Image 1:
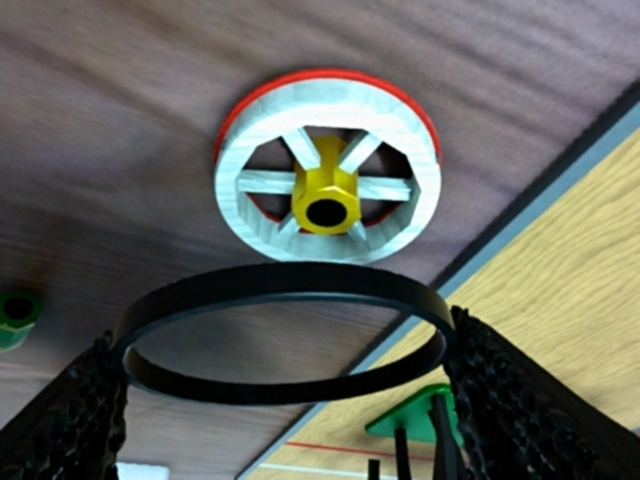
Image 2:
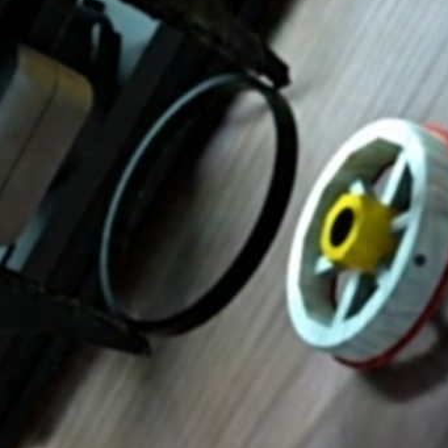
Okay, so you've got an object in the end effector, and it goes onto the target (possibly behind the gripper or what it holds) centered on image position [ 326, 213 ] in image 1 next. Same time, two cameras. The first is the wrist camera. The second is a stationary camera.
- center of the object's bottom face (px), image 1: (289, 342)
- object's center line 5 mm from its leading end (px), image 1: (289, 364)
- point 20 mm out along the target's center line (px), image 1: (326, 269)
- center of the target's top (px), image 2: (341, 227)
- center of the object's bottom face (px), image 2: (206, 208)
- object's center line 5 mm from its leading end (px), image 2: (191, 201)
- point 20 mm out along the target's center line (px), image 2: (278, 203)
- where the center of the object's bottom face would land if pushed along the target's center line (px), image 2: (332, 256)
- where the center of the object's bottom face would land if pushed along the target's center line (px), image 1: (297, 215)
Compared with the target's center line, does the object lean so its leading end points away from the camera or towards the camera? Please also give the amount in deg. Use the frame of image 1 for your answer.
towards, 6 degrees
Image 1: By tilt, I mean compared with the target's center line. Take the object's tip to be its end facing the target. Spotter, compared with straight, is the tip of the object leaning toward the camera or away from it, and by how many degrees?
Toward the camera, 6°
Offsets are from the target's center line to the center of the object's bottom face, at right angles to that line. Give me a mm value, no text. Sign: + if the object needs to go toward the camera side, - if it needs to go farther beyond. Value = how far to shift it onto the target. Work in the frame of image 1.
1.7
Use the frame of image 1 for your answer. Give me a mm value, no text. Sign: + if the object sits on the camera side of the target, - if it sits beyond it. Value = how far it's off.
-1.7
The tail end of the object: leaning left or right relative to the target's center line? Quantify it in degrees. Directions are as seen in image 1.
right, 5 degrees
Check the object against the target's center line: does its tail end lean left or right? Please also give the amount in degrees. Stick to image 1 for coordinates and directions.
right, 5 degrees
